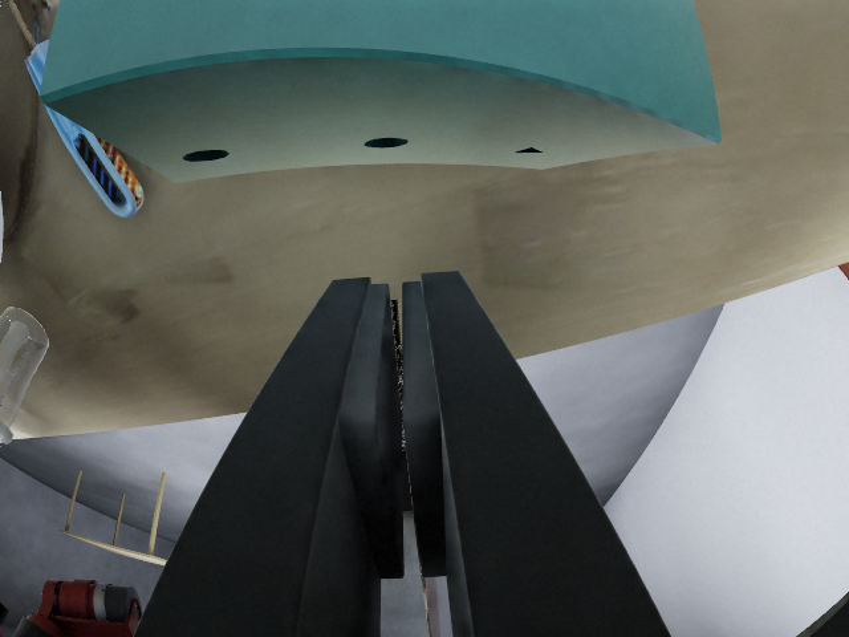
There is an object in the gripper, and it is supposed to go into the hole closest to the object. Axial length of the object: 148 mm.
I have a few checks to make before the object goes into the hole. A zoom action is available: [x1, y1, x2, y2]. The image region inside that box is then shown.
[240, 70, 600, 430]
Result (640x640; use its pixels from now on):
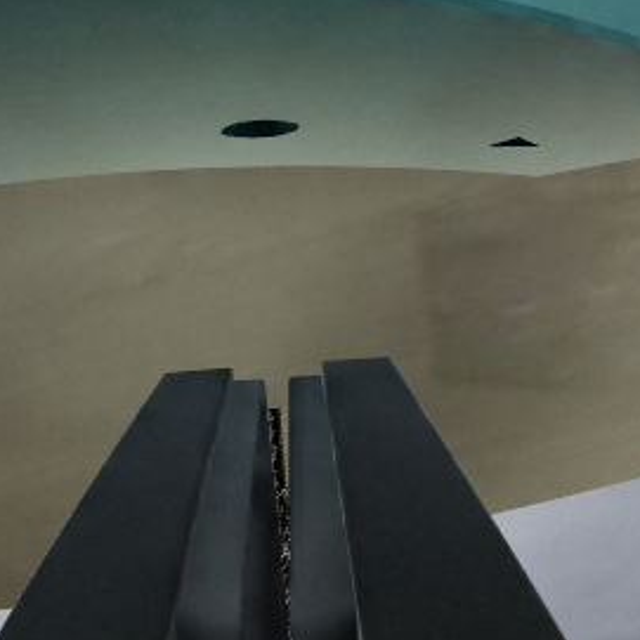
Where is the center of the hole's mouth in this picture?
(259,129)
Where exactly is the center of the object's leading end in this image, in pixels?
(274,407)
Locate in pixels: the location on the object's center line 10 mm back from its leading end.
(283,503)
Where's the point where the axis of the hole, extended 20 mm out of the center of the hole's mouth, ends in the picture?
(273,341)
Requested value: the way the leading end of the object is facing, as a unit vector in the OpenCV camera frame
[-0.06, -0.94, -0.32]
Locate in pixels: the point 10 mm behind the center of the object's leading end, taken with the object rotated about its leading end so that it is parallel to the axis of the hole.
(282,507)
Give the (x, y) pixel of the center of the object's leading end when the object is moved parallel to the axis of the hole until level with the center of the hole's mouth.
(255,130)
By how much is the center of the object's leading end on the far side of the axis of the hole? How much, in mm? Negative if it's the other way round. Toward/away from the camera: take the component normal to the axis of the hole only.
0.1
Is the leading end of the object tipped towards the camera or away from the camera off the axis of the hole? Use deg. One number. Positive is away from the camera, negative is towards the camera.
-5
